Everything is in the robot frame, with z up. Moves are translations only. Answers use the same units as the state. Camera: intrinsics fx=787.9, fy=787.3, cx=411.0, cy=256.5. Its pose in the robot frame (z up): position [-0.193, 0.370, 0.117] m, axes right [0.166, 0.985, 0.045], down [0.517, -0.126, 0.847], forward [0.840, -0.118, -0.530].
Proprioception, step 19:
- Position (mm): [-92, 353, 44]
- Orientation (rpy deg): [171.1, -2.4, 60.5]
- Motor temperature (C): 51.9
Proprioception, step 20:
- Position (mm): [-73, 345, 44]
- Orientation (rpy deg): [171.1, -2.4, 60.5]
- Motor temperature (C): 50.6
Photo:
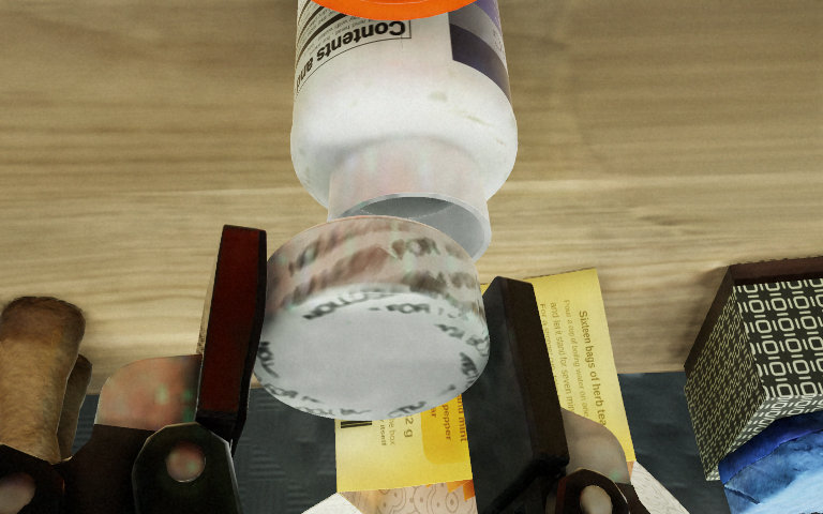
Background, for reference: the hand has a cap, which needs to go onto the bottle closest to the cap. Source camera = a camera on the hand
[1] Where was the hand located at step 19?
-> [-92, 353, 44]
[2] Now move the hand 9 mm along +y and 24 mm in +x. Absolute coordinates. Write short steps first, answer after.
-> Now at [-73, 345, 44]
Move by [24, 9, 0]
x: -73 + 24 = -49
y: 345 + 9 = 354
z: 44 + 0 = 44
So: [-49, 354, 44]
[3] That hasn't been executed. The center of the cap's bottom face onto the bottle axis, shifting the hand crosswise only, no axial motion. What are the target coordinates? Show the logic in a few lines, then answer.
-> Now at [-73, 345, 44]
Move by [4, 7, 0]
x: -73 + 4 = -69
y: 345 + 7 = 352
z: 44 + 0 = 44
So: [-69, 352, 44]
